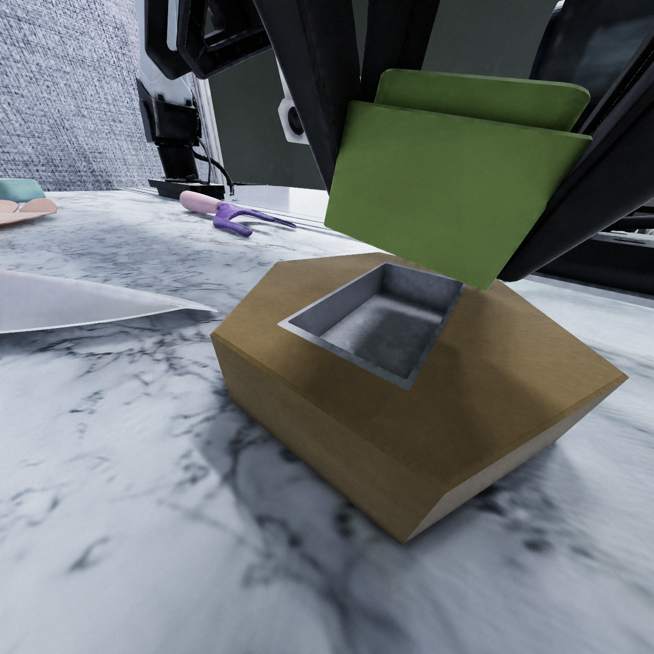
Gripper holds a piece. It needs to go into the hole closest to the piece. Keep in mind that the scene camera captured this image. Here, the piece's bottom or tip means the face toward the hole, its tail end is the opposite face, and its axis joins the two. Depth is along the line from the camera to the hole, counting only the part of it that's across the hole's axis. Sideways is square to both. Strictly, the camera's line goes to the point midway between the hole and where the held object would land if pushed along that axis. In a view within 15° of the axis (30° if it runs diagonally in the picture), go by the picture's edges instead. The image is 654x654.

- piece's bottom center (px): [430, 239]
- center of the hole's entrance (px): [392, 298]
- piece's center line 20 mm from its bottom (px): [472, 151]
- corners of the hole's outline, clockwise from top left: [286, 321], [385, 263], [463, 282], [406, 379]
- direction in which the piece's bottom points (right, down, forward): [-0.22, 0.79, 0.57]
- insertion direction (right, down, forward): [-0.04, 0.82, 0.57]
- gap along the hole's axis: 19.4 mm
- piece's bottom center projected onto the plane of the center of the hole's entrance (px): [412, 300]
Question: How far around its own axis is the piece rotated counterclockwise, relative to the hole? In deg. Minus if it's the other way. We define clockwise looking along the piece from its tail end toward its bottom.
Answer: 2
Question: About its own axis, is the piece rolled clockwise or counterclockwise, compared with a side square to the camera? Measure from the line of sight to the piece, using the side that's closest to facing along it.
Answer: clockwise
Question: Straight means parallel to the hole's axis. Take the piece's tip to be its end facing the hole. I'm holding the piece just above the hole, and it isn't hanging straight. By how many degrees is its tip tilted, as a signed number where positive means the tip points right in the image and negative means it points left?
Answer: -10°
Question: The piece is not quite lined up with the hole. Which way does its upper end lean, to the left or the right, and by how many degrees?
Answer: To the right, 10°
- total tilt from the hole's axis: 11°
